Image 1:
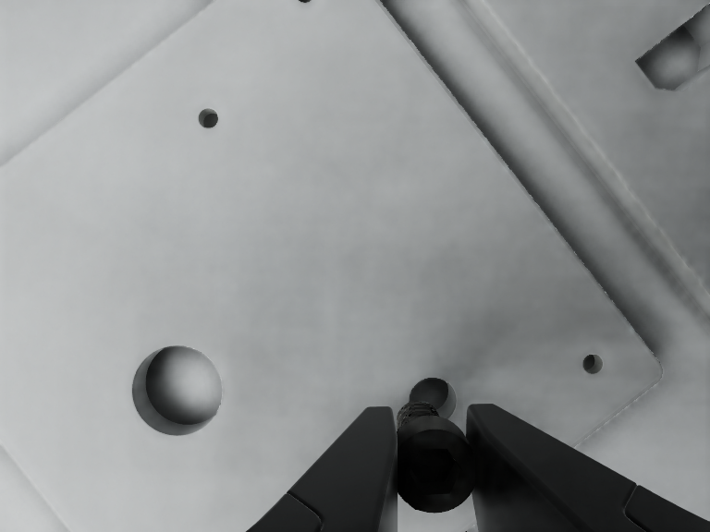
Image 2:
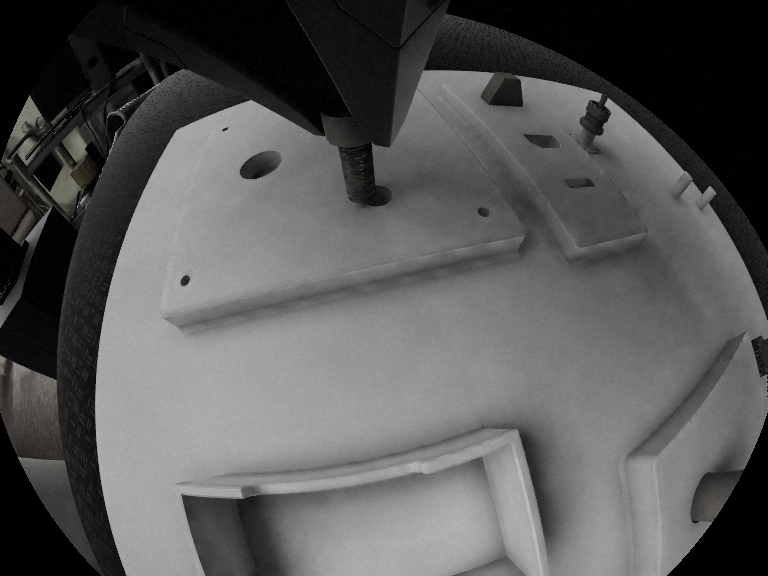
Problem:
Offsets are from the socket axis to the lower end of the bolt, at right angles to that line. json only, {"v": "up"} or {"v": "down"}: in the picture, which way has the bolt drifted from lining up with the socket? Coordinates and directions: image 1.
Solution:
{"v": "down"}

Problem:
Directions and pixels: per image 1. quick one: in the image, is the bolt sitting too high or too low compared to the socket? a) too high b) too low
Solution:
b

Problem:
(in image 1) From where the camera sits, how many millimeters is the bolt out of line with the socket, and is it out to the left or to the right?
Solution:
3.2 mm, to the left
